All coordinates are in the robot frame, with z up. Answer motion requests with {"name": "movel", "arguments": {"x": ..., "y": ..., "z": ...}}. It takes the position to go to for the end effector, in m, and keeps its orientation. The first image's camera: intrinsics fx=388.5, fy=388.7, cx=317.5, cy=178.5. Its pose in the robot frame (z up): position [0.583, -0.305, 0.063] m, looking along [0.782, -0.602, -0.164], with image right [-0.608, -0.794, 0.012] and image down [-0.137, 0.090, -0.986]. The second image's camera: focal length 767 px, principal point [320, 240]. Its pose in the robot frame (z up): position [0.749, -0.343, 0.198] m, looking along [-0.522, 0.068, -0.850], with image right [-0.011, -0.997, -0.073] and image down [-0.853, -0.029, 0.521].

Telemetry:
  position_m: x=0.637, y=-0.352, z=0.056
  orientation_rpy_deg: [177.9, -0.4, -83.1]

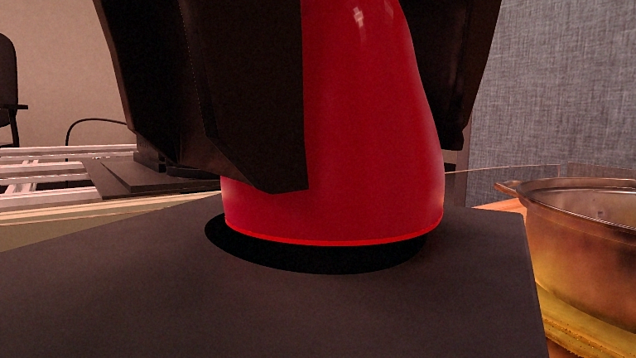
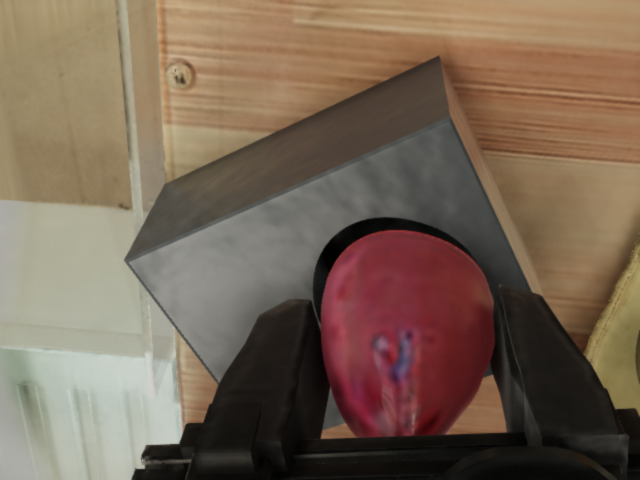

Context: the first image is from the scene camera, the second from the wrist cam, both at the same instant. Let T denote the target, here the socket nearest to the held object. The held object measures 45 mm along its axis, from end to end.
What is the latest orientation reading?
[177.9, -0.4, -83.1]
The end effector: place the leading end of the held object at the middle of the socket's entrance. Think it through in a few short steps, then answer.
Now at x=0.637, y=-0.352, z=0.056
Move by x=0.002, y=0.002, z=-0.003
x: 0.637 + 0.002 = 0.639
y: -0.352 + 0.002 = -0.350
z: 0.056 - 0.003 = 0.053
Answer: {"name": "movel", "arguments": {"x": 0.639, "y": -0.350, "z": 0.053}}
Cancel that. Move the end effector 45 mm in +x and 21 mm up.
{"name": "movel", "arguments": {"x": 0.682, "y": -0.352, "z": 0.077}}
